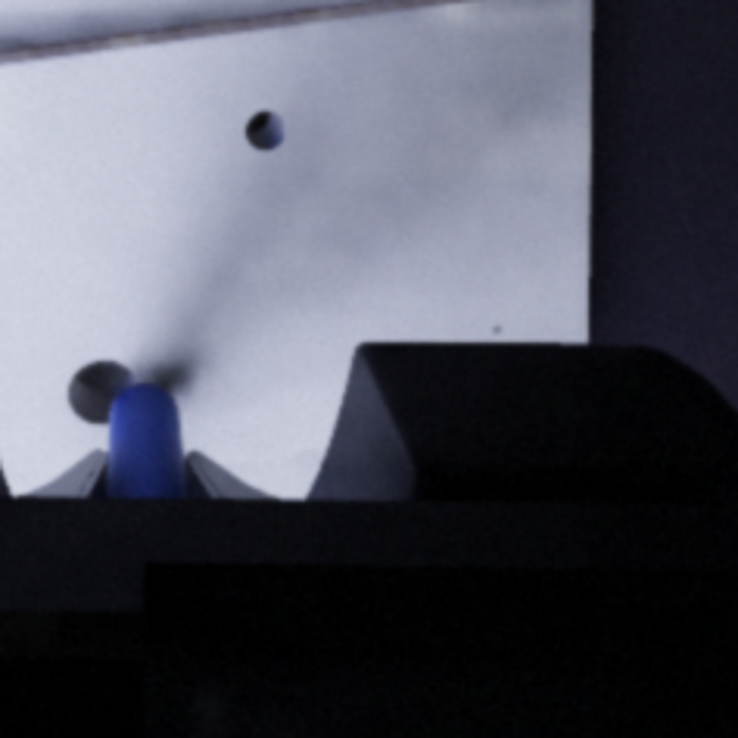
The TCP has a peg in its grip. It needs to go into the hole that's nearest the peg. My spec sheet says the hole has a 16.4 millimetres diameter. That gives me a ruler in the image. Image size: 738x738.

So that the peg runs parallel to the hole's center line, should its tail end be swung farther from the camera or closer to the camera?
farther
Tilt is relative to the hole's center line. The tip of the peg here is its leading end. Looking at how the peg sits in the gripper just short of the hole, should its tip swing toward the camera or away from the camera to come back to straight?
Its tip should swing 10° toward the camera.
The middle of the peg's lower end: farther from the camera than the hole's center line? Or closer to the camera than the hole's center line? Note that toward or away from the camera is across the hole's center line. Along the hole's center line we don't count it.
farther
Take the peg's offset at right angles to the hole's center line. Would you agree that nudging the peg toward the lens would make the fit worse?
No
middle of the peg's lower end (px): (144, 415)
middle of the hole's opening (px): (104, 393)
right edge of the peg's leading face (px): (179, 412)
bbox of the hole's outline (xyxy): [68, 361, 139, 424]
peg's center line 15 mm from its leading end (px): (145, 451)
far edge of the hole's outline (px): (107, 424)
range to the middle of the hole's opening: 19.0 cm
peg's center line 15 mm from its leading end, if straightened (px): (151, 462)
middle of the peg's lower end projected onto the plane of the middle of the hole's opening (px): (142, 398)
